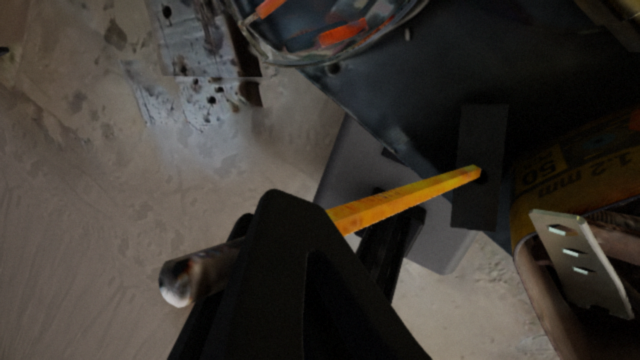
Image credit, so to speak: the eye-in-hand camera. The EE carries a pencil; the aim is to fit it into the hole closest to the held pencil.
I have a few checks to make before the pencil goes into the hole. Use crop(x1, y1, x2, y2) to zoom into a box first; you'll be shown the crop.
crop(430, 100, 530, 200)
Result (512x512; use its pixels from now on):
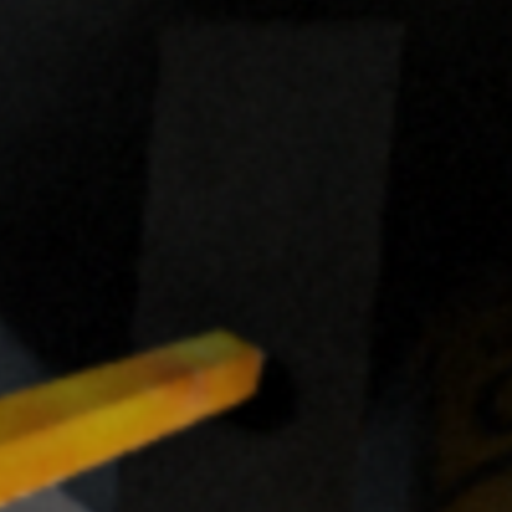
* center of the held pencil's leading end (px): [257, 355]
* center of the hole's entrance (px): [250, 396]
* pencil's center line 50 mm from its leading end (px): [127, 404]
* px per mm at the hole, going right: 9.8
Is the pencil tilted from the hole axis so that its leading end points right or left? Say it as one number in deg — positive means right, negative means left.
+12
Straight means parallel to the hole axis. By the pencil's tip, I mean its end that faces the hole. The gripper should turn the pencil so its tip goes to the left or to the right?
So the tip goes to the left.
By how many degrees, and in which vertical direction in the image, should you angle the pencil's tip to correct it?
3° down
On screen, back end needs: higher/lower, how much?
Higher, 3°
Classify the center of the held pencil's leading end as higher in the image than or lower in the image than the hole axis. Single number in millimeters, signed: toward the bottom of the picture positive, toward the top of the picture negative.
-4.6
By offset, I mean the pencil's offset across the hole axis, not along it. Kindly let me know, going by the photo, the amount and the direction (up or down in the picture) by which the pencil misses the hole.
Up, 4.6 mm
